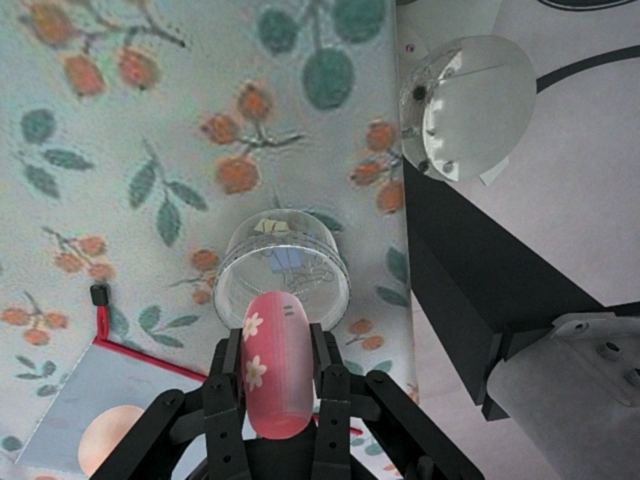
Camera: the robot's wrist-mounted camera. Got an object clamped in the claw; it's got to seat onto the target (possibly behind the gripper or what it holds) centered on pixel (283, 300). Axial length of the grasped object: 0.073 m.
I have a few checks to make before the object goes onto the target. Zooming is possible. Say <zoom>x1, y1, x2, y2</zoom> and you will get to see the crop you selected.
<zoom>60, 120, 420, 480</zoom>
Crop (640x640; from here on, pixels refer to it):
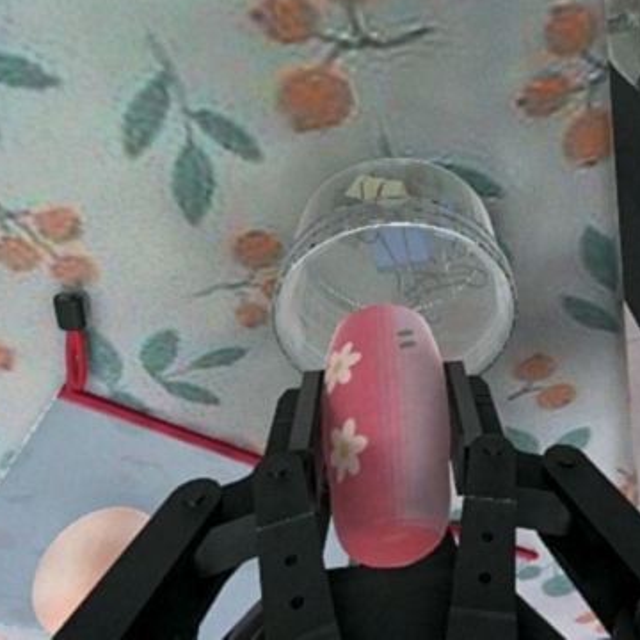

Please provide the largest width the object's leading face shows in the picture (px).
95 px

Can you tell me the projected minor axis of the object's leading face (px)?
57 px

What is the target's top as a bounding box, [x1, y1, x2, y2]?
[271, 216, 516, 404]

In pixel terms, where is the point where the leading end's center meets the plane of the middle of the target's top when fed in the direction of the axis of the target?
(382,309)

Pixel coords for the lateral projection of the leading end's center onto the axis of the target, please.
(397,344)

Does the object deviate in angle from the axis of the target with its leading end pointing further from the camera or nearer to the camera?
nearer

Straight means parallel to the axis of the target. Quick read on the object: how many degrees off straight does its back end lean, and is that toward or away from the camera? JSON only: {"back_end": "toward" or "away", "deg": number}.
{"back_end": "away", "deg": 10.7}

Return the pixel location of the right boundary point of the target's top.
(516,318)

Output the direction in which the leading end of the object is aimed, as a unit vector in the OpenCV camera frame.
[-0.16, -0.66, 0.74]

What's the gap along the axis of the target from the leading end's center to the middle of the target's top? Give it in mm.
13 mm

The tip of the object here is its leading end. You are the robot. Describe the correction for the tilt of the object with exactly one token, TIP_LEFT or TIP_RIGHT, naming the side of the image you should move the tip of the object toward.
TIP_RIGHT

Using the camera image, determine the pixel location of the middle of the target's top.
(397,320)

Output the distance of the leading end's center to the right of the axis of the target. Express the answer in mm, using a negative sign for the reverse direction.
-6

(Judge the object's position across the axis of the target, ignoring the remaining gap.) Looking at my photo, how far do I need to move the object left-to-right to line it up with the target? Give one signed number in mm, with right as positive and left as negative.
+6 mm

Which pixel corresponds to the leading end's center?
(381,333)

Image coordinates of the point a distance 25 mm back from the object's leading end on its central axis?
(385,396)

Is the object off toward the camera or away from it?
toward

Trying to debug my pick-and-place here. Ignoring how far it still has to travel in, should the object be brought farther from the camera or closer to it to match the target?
Farther
